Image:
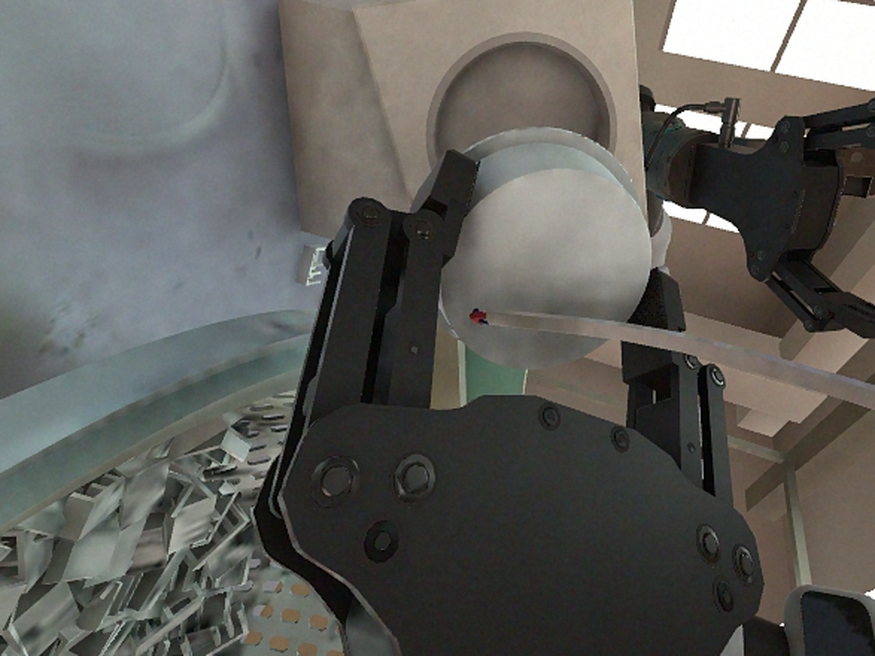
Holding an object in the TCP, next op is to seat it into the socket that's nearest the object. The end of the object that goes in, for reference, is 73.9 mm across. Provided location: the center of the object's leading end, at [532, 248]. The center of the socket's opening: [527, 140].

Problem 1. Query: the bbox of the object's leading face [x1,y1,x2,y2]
[407, 126, 640, 349]
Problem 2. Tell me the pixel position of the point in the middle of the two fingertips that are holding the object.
[560, 229]
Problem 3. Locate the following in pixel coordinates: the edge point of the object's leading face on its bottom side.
[532, 348]
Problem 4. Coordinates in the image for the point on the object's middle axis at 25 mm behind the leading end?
[559, 286]
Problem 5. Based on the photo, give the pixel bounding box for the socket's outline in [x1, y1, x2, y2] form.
[434, 41, 609, 226]
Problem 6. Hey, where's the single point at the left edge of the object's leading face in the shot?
[408, 262]
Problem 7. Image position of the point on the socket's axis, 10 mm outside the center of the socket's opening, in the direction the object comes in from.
[534, 144]
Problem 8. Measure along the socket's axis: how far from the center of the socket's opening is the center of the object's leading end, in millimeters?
58 mm
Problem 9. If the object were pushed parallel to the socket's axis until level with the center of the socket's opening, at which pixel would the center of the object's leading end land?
[494, 197]
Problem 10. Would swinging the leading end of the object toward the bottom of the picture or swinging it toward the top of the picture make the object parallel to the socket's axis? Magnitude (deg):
1° down
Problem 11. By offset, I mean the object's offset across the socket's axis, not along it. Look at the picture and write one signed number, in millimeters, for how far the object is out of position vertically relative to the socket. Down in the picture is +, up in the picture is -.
+24 mm
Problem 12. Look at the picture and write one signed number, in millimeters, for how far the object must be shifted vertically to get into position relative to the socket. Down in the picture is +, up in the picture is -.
-24 mm
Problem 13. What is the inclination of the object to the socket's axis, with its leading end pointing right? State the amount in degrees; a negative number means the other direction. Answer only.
+1
